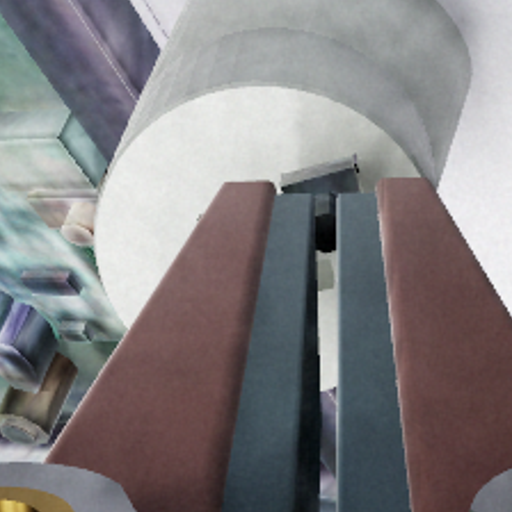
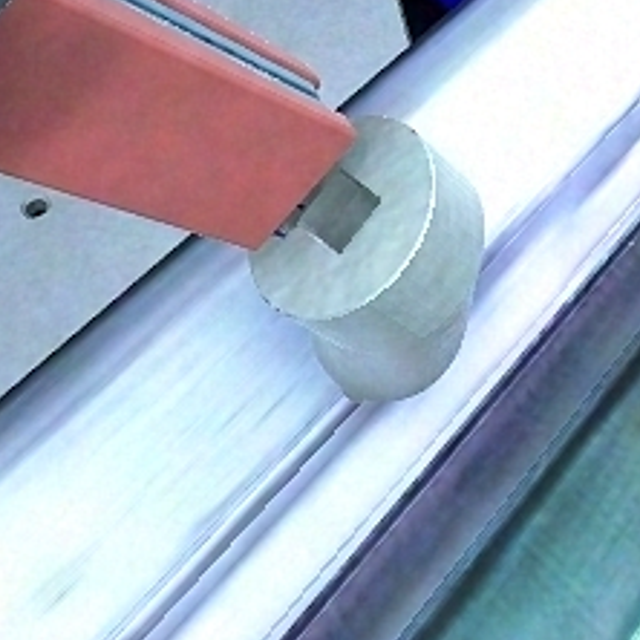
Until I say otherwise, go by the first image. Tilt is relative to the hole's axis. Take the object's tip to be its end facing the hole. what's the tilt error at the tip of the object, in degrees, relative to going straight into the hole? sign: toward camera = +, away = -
-6°

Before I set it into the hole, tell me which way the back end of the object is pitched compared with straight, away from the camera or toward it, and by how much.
Toward the camera by 6°

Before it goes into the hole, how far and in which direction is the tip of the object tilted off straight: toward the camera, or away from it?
6° away from the camera

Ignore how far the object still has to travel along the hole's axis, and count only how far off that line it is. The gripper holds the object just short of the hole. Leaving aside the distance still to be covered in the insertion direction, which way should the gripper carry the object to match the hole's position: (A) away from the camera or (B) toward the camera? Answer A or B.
A

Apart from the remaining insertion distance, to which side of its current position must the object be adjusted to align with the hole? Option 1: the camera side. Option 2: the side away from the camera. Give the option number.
2

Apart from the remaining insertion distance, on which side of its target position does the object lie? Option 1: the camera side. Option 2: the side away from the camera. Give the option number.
1

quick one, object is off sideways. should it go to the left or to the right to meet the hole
to the left

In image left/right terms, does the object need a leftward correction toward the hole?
Yes
